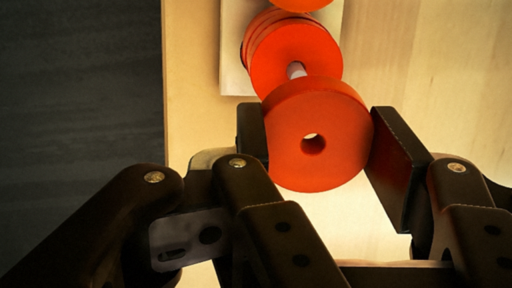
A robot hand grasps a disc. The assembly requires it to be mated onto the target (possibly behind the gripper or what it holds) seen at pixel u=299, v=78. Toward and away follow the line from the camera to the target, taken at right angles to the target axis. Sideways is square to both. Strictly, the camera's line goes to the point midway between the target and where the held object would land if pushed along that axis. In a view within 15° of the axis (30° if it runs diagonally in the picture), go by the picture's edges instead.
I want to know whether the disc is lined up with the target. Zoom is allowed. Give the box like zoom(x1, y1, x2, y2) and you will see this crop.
zoom(230, 30, 420, 220)
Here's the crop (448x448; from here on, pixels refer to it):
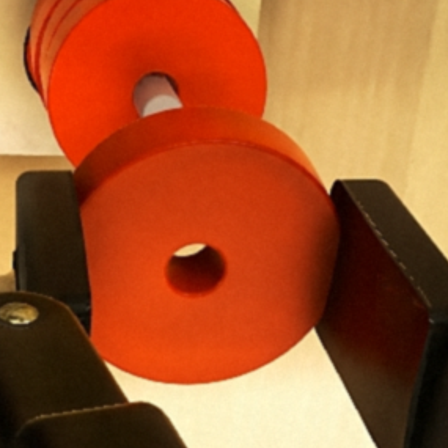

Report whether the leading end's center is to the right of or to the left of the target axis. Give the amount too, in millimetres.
left, 4.3 mm

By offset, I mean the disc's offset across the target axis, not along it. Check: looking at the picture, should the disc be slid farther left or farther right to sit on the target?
Farther right

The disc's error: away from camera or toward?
Away from the camera.

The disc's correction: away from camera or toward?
Toward the camera.

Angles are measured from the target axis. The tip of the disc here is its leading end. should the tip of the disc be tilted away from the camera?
yes

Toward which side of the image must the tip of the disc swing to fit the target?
Left
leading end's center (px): (189, 230)
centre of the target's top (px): (163, 115)
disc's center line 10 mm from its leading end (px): (201, 269)
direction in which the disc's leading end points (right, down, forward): [-0.06, -0.52, 0.85]
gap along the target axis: 34.6 mm
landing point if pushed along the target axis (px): (149, 147)
